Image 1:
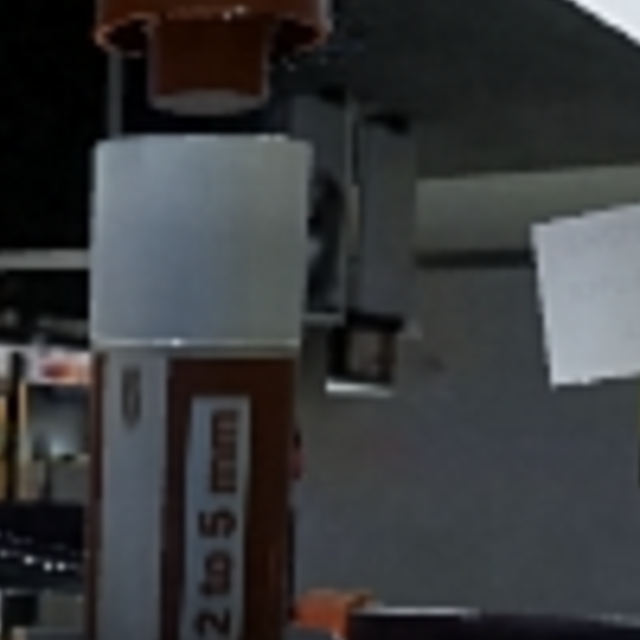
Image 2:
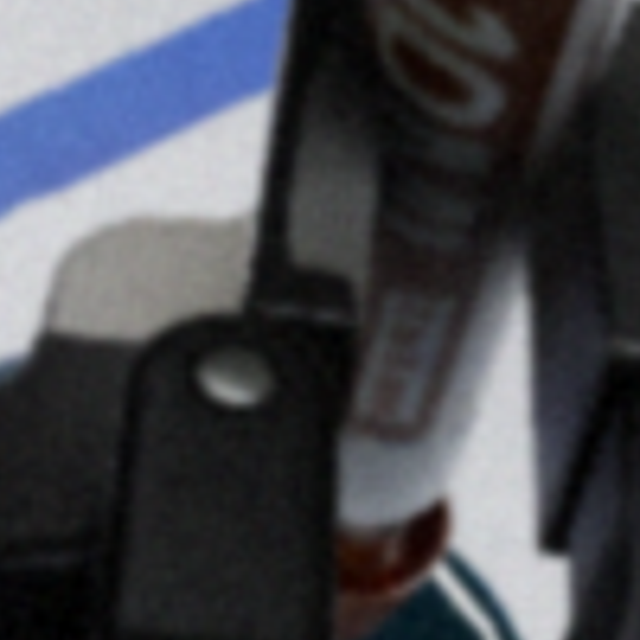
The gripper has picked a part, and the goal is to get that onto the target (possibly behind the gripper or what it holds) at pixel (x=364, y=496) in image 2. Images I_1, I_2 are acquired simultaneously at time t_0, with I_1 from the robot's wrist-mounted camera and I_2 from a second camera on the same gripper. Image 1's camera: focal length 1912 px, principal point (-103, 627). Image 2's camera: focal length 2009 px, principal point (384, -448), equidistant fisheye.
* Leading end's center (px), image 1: (202, 142)
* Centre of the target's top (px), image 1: (208, 103)
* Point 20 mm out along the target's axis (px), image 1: (199, 352)
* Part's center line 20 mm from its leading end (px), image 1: (193, 384)
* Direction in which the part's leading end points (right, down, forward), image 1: [0.01, -0.98, -0.18]
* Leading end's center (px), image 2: (366, 441)
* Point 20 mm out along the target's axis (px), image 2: (397, 419)
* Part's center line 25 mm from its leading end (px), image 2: (406, 309)
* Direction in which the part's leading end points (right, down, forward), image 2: [-0.14, 0.79, 0.60]
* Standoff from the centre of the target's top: 2 mm
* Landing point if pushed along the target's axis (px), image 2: (363, 450)
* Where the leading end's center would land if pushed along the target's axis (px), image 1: (203, 114)

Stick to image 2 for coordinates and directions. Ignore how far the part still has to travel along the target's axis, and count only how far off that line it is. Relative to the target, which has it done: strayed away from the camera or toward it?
away

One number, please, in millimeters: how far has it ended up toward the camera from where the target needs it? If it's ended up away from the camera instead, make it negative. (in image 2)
-4 mm

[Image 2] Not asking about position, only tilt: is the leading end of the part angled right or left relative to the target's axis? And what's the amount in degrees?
Right, 2°

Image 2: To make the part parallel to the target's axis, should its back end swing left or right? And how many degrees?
Right, 2°

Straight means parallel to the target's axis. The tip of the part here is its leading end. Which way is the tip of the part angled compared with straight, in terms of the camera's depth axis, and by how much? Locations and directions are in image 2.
Toward the camera, 5°

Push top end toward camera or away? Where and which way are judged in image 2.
toward

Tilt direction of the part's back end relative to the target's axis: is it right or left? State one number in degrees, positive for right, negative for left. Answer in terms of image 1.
0
